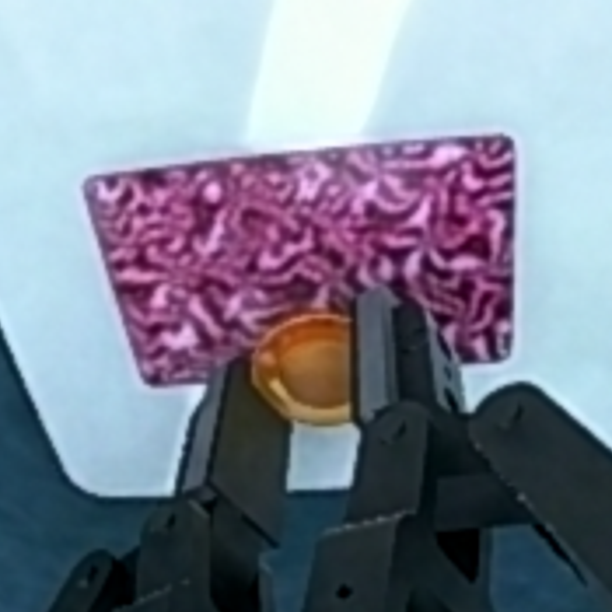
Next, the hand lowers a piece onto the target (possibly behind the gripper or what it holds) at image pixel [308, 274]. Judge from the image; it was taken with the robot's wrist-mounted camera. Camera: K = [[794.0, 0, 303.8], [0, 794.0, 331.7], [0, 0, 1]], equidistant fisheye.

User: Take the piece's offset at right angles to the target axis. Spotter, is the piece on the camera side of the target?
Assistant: No
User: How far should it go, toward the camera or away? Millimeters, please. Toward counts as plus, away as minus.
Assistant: +14.2 mm
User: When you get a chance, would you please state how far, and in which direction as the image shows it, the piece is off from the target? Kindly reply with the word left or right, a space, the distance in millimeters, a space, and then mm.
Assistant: right 4.2 mm
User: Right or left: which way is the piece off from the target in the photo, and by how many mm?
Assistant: Right, 4.2 mm
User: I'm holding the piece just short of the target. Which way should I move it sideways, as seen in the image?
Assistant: Left.
